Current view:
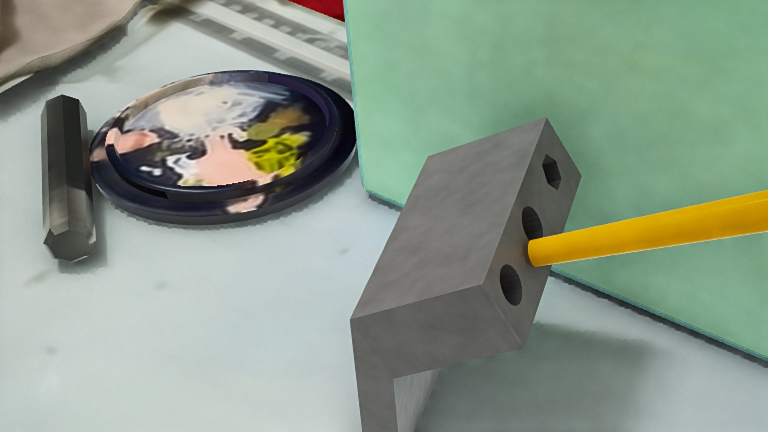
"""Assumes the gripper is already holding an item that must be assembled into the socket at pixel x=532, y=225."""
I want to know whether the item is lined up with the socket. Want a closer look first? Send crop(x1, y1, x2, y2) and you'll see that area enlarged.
crop(460, 180, 620, 340)
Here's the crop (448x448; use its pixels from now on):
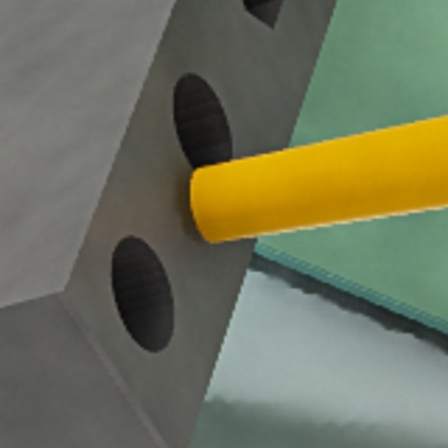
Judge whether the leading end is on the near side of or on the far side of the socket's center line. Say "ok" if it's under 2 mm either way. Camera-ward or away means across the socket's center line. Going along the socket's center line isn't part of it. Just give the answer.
Near side
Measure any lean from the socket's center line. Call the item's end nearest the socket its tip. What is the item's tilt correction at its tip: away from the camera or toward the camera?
The tip needs 4° away from the camera.
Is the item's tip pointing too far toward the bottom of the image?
No
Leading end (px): (206,205)
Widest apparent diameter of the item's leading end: 77 px
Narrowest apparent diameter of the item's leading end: 30 px
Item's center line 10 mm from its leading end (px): (318,185)
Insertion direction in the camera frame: [-0.80, 0.25, 0.54]
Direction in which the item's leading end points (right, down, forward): [-0.86, 0.18, 0.48]
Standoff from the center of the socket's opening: 1.4 mm
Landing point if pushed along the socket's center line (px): (192,209)
